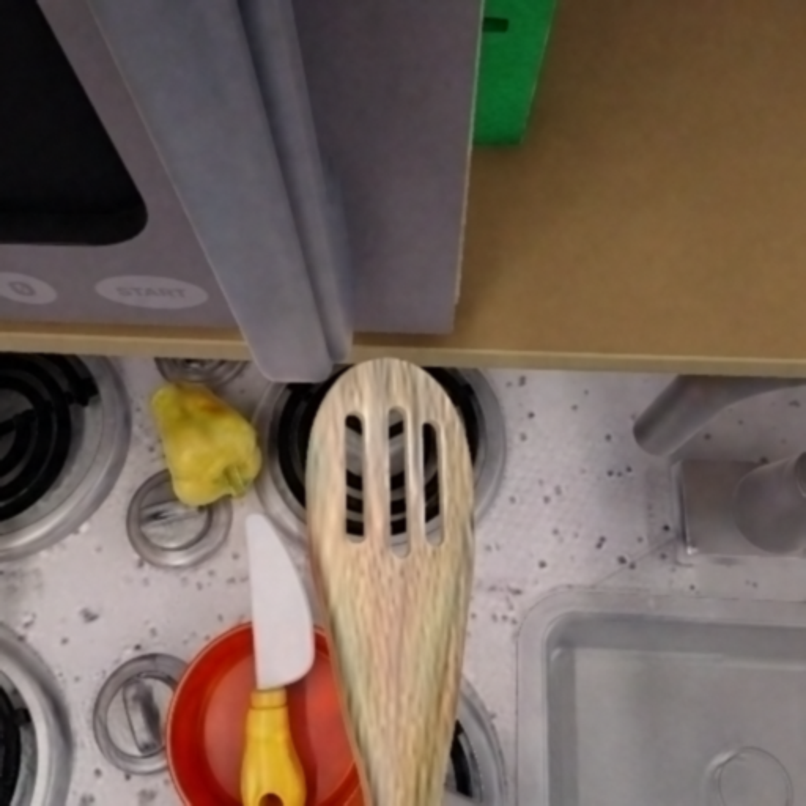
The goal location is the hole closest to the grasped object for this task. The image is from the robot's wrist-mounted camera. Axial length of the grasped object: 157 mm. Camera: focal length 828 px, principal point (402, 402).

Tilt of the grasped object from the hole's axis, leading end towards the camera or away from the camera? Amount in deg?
Towards, 4°
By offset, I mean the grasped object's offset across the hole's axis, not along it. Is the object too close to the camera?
No.
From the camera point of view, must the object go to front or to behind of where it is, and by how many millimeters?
To front, 7.9 mm
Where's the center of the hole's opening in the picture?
(432, 23)
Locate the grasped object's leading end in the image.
(388, 358)
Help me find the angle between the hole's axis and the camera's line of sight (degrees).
45°
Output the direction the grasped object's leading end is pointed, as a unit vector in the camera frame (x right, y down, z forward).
[-0.03, -0.96, 0.29]
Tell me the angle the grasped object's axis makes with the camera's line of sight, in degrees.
70°
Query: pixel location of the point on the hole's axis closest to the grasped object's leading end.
(448, 338)
